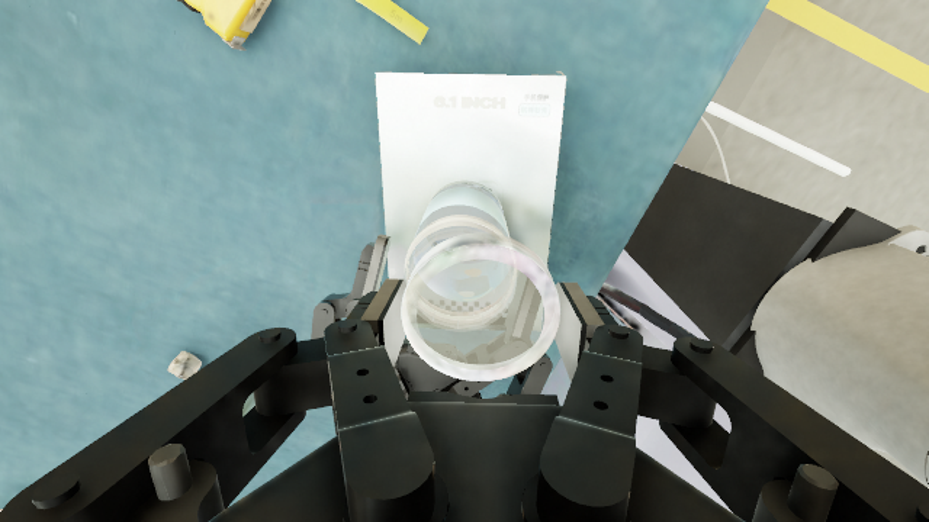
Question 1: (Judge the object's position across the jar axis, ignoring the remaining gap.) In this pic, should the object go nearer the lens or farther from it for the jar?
Farther

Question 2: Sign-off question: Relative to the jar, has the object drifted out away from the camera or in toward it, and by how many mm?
In toward the camera, 8.6 mm

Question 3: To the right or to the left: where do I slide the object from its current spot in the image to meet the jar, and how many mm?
To the left, 8.5 mm

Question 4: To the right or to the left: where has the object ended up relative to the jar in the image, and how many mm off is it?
To the right, 8.5 mm

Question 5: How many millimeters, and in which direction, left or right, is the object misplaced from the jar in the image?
8.5 mm, right
